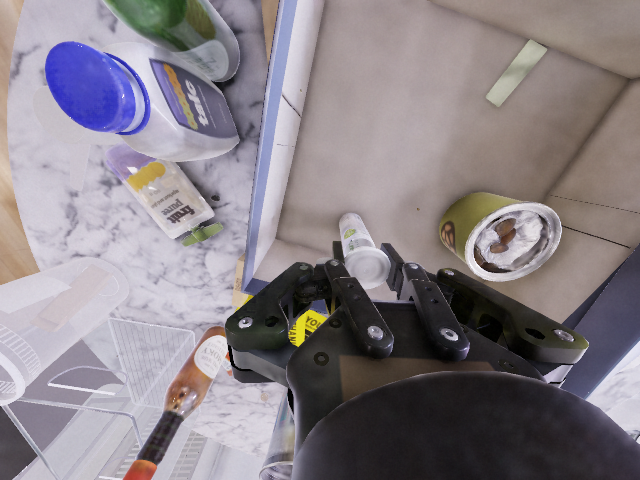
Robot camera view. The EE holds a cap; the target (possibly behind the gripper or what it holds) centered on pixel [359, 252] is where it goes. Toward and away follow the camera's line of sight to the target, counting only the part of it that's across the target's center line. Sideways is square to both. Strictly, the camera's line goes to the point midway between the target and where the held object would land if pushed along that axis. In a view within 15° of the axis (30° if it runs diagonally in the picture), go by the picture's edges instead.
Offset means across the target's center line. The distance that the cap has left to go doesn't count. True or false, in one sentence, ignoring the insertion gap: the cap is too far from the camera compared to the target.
False, it is not too far from the camera.

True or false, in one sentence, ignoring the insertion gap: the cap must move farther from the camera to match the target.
True, it must move farther from the camera.

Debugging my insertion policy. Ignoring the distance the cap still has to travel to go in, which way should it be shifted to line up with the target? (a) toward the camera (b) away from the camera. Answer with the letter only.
b
